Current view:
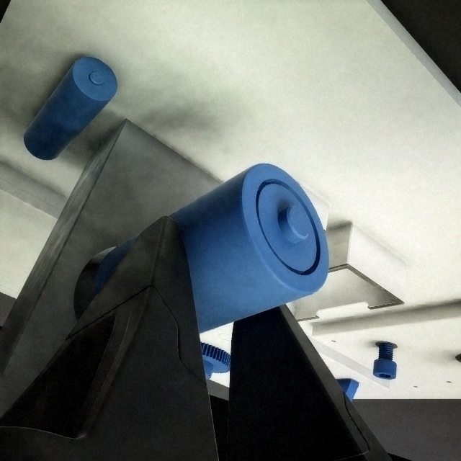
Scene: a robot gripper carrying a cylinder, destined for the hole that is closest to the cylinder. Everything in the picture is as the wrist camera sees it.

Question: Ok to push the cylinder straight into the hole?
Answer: No. Tilt the cylinder's tail end 3° toward the bottom of the picture and 12° toward the viewer, pivoting on its leading end. Then slide it straight in.

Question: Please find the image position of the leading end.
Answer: (140, 295)

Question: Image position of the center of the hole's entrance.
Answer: (130, 301)

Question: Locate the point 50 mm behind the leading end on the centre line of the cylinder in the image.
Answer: (264, 237)

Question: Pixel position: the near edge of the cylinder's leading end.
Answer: (96, 311)

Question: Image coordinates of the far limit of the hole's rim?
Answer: (176, 283)

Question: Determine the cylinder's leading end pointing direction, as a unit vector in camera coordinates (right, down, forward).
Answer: [-0.72, 0.37, 0.59]

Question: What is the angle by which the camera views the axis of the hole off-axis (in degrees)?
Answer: 27°

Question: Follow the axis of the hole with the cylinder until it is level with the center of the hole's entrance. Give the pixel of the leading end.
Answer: (129, 300)

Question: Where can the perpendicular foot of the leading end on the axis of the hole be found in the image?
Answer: (141, 296)

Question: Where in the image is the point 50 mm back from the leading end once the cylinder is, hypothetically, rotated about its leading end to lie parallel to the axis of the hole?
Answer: (240, 257)
